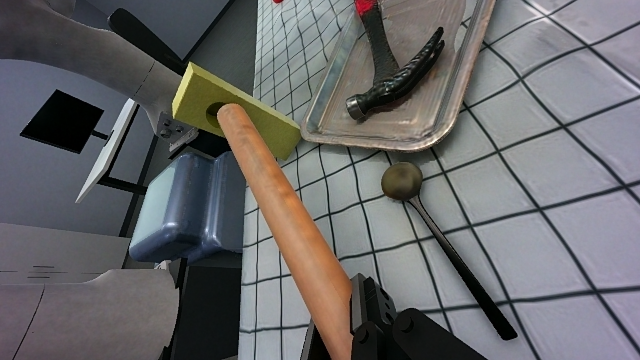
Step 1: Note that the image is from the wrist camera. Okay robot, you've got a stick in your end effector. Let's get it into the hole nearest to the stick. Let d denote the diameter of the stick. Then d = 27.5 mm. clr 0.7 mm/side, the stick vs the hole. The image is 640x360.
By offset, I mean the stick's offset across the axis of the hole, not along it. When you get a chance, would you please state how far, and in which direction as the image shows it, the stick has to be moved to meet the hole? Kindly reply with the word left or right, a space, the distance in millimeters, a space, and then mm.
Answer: left 9 mm

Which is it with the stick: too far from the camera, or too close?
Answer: Too close to the camera, 5 mm.

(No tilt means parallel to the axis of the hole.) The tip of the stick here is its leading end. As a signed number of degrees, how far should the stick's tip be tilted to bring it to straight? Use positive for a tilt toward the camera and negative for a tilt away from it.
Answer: -11°
